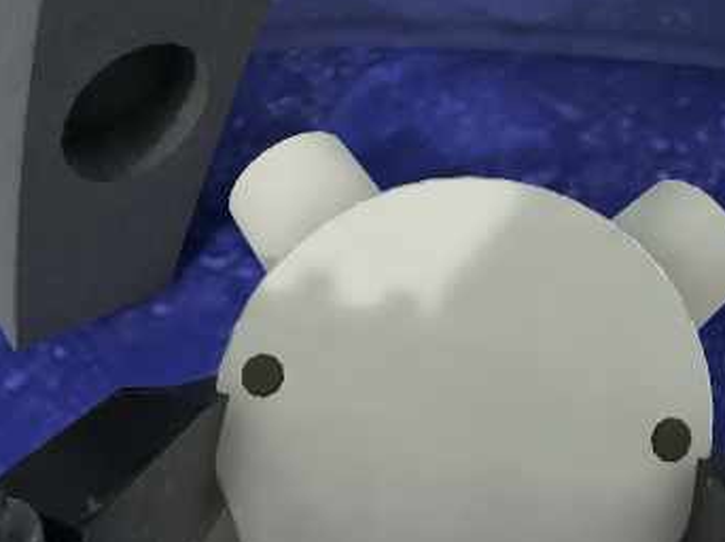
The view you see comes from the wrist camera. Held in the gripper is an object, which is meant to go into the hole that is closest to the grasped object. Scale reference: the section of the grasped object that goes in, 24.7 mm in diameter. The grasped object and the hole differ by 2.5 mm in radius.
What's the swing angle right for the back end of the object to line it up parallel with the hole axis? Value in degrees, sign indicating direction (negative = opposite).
+9
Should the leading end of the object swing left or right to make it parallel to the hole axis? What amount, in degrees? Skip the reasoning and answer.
9° left
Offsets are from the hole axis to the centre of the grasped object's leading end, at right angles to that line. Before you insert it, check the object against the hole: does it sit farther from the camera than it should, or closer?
Farther
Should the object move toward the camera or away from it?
toward
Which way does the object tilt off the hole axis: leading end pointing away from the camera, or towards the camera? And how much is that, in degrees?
4° away
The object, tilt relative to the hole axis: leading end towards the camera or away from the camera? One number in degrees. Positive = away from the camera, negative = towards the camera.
+4
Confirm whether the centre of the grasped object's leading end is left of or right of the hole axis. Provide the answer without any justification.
Right
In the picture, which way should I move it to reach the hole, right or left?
left
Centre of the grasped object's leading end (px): [286, 178]
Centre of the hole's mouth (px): [138, 116]
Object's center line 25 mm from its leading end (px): [359, 282]
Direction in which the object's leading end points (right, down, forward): [-0.53, -0.74, 0.42]
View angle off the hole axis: 50°
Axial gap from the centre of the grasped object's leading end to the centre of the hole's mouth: 18.9 mm
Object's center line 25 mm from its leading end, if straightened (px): [377, 271]
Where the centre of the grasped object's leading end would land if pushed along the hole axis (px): [227, 118]
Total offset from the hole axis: 23.1 mm
